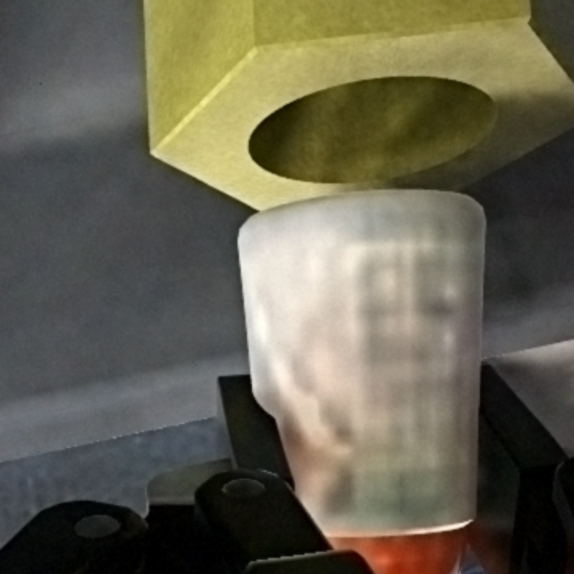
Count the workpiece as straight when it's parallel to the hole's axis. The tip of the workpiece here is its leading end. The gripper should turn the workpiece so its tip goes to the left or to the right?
So the tip goes to the left.
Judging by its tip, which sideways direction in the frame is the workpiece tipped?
Right
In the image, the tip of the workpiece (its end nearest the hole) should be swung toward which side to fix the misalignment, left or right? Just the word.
left
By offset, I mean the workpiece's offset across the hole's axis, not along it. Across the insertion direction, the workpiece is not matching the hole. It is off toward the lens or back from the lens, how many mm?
Toward the lens, 5.9 mm.
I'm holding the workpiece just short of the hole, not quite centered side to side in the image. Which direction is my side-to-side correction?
Rightward.
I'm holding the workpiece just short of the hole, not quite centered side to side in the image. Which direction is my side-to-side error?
Leftward.
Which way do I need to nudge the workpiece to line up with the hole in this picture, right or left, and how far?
Right, 2.4 mm
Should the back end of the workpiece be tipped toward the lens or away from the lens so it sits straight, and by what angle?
Toward the lens, 10°
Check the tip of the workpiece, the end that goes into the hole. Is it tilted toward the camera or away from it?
Toward the camera
